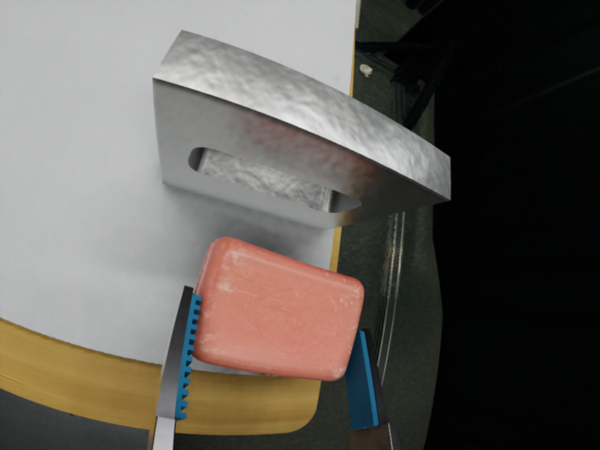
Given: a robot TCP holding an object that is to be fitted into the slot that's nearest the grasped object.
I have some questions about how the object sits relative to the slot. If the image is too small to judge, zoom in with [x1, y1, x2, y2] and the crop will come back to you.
[110, 90, 460, 440]
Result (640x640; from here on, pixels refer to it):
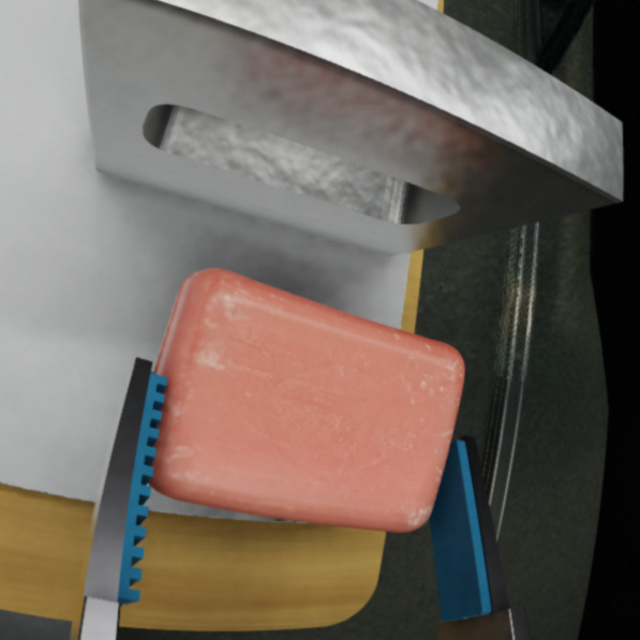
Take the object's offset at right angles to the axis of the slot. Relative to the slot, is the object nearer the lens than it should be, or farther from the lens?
Farther
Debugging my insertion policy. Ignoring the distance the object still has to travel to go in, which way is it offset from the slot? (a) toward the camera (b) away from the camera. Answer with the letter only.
b
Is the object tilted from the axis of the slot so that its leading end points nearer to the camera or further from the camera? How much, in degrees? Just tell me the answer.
3 degrees further
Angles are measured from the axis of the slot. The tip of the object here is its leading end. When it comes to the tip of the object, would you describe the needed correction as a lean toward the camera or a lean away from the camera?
Toward
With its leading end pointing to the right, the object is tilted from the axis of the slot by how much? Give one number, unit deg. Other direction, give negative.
4
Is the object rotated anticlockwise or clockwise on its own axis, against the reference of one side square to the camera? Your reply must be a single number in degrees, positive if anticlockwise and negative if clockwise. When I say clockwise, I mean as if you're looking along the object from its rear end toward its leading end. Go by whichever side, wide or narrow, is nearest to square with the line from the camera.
-24
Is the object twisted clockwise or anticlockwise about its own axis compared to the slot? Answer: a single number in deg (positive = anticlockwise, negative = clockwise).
-2
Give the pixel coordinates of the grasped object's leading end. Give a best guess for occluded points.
(334, 310)
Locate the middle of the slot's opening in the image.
(302, 173)
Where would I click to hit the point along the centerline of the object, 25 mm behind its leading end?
(310, 404)
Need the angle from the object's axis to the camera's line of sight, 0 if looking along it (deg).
81
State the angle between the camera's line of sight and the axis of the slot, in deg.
70
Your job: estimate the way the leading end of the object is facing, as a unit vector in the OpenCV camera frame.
[0.24, -0.93, 0.29]
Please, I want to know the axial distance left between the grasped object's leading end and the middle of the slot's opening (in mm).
30.7
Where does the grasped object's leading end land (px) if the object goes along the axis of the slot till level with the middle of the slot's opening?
(355, 199)
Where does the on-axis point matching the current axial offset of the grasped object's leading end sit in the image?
(276, 293)
